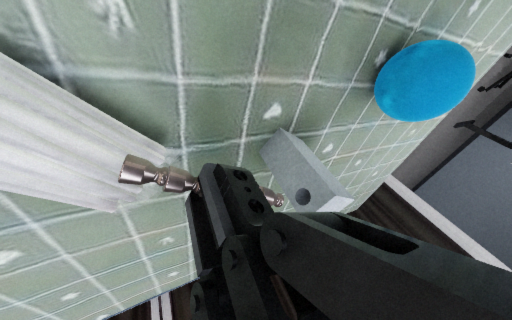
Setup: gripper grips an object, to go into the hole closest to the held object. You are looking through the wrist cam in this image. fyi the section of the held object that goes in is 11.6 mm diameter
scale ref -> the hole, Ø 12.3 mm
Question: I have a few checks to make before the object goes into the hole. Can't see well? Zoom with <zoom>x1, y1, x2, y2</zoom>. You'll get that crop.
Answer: <zoom>230, 150, 330, 250</zoom>
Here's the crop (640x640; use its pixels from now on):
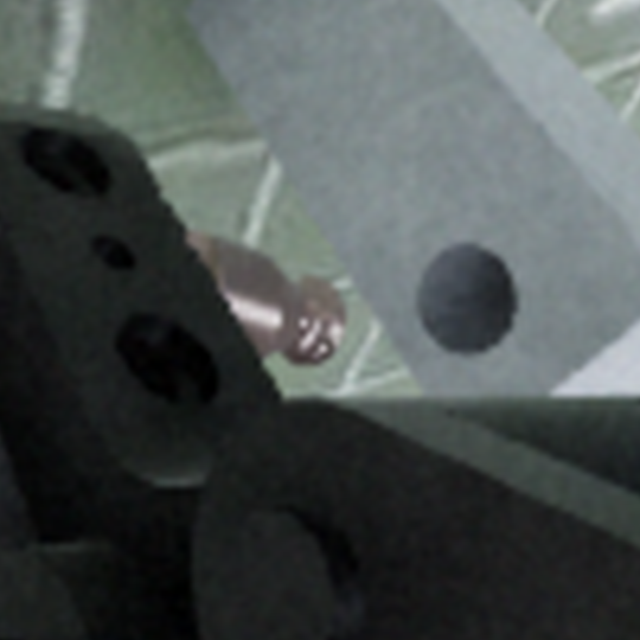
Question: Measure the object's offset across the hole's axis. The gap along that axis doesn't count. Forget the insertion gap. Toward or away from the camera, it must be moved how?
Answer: Away from the camera
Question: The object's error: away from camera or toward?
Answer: Toward the camera.
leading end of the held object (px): [319, 322]
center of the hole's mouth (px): [465, 299]
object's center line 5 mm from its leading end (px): [277, 314]
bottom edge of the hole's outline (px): [460, 355]
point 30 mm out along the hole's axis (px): [304, 274]
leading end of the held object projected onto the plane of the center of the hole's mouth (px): [472, 339]
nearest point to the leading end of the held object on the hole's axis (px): [313, 275]
